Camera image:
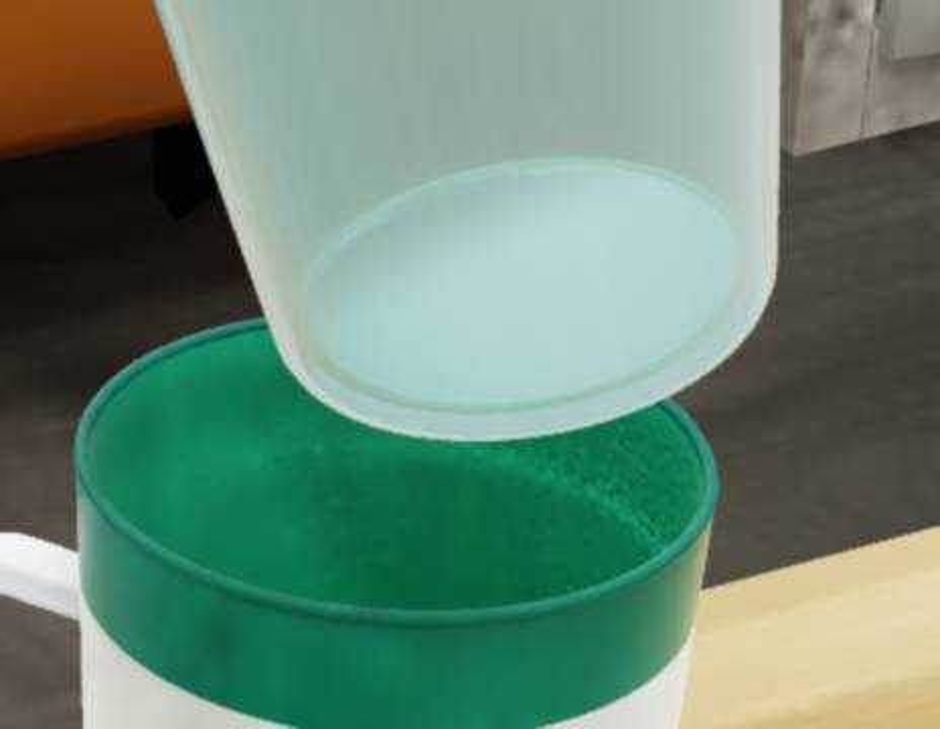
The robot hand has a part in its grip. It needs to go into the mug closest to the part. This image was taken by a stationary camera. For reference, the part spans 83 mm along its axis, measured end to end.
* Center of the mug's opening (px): (396, 453)
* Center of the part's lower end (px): (525, 303)
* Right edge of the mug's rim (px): (705, 476)
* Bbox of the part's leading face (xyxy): [278, 170, 775, 447]
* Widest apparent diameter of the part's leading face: 501 px
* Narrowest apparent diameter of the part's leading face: 267 px
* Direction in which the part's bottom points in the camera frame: [0.16, 0.83, 0.54]
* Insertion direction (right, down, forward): [-0.05, 0.89, 0.46]
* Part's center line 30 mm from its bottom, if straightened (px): (545, 52)
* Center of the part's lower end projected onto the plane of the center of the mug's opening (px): (506, 532)
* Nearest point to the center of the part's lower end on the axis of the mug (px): (411, 228)
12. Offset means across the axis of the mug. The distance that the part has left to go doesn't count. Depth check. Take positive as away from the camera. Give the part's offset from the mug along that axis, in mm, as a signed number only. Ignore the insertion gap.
-16.8
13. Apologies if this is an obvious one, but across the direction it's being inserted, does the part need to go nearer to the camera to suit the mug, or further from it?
further
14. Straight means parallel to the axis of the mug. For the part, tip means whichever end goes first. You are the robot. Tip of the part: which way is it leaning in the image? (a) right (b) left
a
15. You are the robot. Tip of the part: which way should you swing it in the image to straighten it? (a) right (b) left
b
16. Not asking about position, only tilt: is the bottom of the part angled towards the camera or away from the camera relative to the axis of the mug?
Away
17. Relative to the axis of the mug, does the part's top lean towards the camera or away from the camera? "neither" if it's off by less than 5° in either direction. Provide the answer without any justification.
Towards
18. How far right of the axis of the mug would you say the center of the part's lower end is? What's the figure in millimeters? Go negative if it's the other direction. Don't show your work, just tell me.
+13.2
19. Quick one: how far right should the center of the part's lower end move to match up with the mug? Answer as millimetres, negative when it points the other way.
-13.2
